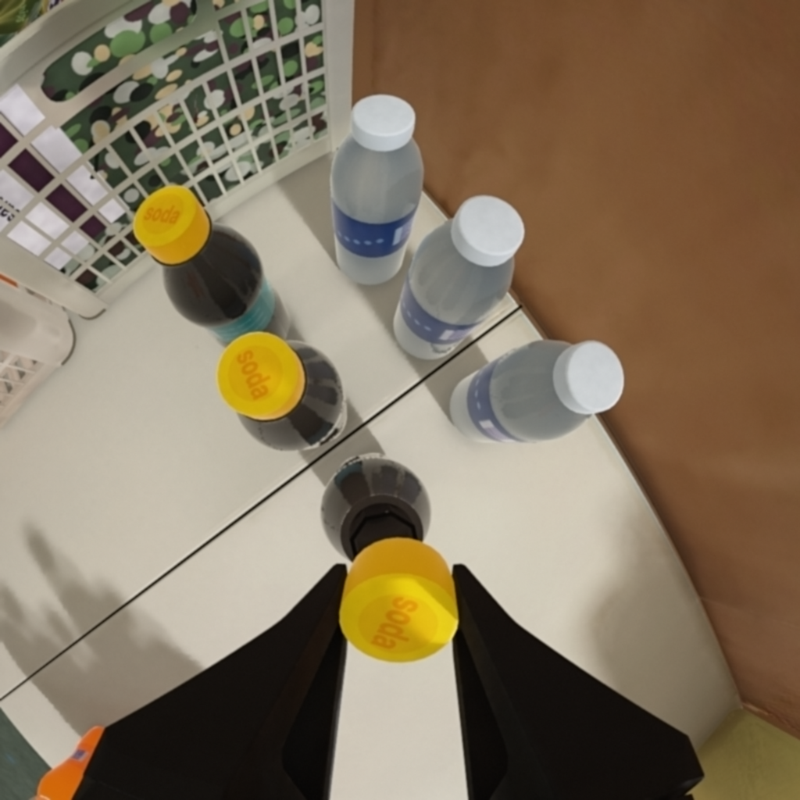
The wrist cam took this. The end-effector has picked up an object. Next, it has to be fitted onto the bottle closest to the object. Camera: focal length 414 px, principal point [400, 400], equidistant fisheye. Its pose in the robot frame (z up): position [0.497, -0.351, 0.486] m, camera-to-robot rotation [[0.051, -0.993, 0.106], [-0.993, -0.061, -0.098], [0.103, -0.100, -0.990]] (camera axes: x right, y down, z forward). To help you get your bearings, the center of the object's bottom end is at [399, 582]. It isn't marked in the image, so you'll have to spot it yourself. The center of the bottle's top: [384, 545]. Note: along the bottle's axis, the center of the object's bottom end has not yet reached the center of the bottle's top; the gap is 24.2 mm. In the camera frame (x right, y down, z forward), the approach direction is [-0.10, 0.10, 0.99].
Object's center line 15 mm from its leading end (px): [398, 615]
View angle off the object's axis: 33 degrees
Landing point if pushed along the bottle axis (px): [392, 558]
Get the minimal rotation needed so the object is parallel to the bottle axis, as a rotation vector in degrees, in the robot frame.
[6, 14, 0]
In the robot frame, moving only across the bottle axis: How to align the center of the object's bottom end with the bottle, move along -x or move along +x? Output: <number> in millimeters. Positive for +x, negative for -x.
+4.3
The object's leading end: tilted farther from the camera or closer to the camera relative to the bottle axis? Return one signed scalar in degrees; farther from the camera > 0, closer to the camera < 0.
-11
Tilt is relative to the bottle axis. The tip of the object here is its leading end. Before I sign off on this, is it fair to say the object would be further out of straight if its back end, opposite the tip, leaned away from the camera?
Yes
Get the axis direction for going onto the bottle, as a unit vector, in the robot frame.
[0.00, 0.00, -1.00]
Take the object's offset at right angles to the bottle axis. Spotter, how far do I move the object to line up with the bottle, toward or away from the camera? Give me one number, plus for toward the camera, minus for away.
+4.9 mm
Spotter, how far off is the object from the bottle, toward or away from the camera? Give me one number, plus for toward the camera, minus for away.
-4.9 mm
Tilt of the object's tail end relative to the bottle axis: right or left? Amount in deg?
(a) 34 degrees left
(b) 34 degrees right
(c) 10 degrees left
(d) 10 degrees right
c
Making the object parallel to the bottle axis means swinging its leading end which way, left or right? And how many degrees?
Left, 10 degrees
